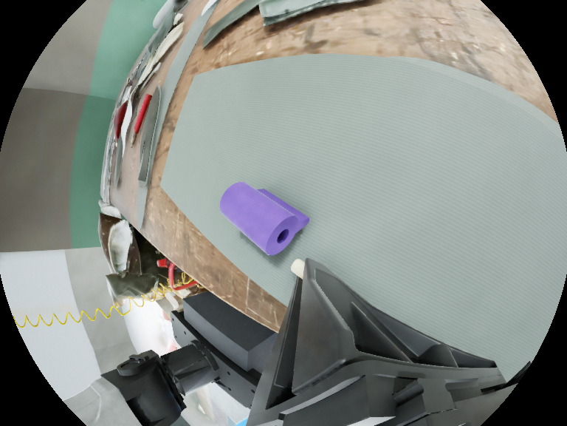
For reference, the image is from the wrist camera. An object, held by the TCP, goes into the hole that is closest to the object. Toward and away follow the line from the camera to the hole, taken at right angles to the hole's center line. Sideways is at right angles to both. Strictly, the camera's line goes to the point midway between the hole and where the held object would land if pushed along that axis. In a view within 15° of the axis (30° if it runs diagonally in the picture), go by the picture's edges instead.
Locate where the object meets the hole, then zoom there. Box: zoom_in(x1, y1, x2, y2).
zoom_in(230, 190, 330, 290)
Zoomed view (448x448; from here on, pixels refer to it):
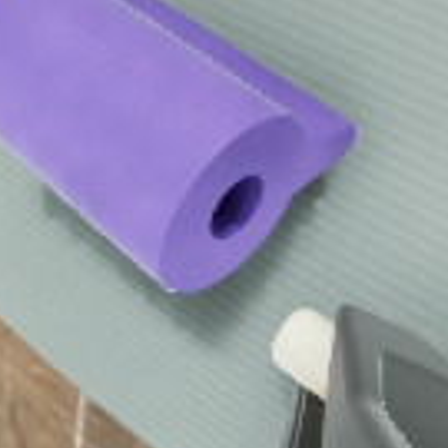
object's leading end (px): (285, 328)
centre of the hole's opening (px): (237, 207)
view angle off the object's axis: 73°
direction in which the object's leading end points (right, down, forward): [-0.73, -0.49, 0.47]
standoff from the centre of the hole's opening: 13 mm
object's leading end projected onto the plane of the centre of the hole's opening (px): (211, 268)
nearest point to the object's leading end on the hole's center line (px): (316, 267)
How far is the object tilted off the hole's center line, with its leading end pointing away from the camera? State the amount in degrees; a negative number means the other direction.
-1
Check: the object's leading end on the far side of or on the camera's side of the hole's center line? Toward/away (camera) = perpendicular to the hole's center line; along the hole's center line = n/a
far side
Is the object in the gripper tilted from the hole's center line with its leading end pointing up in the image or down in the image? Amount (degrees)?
1° down
